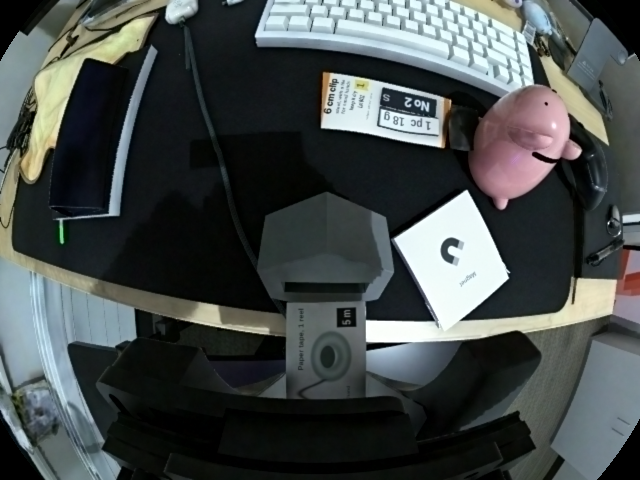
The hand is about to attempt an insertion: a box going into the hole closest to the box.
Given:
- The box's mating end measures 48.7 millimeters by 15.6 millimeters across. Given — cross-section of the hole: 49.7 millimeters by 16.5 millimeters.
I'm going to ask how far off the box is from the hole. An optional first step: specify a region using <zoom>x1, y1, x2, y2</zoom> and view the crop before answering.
<zoom>240, 250, 410, 420</zoom>
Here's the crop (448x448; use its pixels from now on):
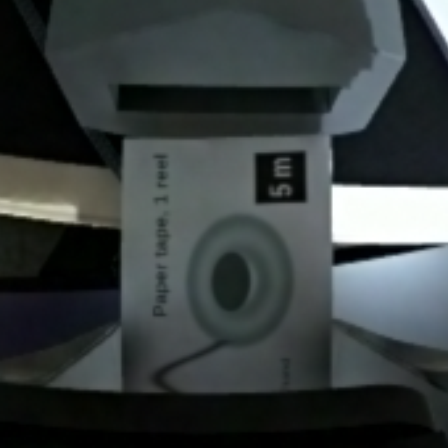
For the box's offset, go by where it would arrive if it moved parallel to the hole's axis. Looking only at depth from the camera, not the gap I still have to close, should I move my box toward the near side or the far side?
Toward the near side.
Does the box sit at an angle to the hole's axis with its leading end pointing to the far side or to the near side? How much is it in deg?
Near side, 13 deg
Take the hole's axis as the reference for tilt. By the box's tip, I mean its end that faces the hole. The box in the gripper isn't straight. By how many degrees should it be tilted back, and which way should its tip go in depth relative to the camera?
13°, tip away from the camera
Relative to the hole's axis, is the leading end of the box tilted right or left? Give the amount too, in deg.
Left, 1 deg
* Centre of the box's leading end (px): (226, 139)
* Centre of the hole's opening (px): (224, 100)
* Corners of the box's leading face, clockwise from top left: (121, 135), (330, 133), (321, 140), (131, 142)
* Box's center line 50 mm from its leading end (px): (227, 342)
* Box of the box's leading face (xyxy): [121, 133, 330, 142]
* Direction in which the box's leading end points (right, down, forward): [0.00, -0.94, 0.34]
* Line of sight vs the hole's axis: 68 deg
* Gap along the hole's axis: 0.28 cm
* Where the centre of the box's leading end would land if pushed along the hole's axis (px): (226, 128)
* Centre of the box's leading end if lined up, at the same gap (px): (224, 112)
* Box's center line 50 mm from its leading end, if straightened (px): (224, 346)
